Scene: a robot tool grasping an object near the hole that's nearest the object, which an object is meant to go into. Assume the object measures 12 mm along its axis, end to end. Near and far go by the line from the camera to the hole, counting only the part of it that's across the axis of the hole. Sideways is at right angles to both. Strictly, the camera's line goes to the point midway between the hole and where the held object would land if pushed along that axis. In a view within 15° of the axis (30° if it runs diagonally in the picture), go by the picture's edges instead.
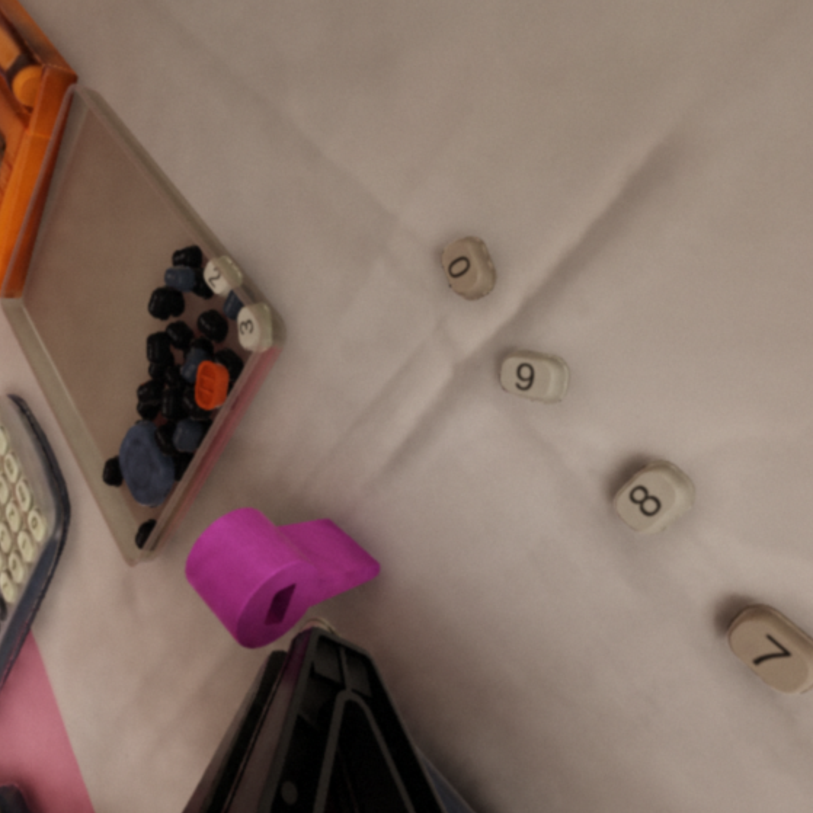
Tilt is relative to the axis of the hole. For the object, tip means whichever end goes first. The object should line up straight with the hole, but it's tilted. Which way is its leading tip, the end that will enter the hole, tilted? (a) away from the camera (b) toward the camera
b

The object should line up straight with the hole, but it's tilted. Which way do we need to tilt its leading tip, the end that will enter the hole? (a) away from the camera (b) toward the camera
a

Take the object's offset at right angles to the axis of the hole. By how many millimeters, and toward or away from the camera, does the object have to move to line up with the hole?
2.0 mm toward the camera.
